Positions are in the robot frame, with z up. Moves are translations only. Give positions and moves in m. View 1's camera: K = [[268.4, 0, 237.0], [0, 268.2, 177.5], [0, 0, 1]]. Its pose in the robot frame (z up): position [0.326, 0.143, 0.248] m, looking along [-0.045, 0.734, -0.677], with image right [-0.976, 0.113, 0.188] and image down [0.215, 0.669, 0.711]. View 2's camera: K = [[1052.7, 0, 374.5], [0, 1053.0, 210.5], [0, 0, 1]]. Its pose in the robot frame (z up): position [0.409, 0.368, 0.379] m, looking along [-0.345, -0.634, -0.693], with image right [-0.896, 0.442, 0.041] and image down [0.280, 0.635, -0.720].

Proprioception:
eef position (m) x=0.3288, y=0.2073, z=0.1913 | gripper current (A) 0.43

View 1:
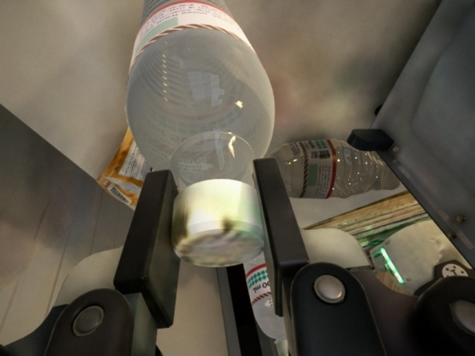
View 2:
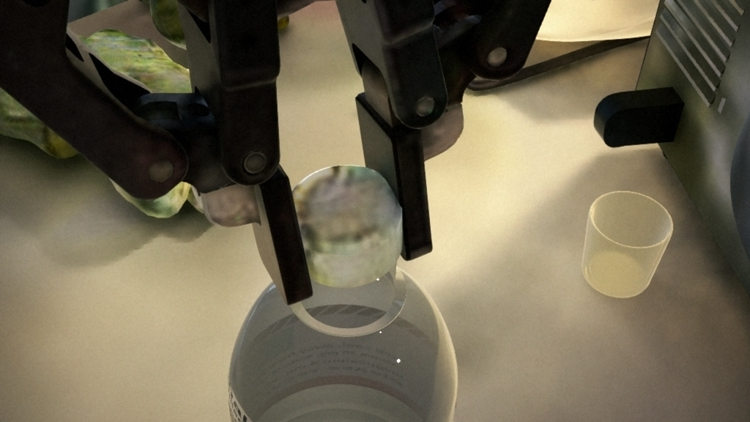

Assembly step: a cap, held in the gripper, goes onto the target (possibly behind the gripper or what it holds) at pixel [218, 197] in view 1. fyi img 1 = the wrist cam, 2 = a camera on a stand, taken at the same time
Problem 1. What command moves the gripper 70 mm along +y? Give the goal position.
x=0.3288, y=0.2773, z=0.1913
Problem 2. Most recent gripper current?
0.43 A
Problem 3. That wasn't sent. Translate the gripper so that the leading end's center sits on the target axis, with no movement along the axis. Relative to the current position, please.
x=-0.0005, y=0.0000, z=0.0000
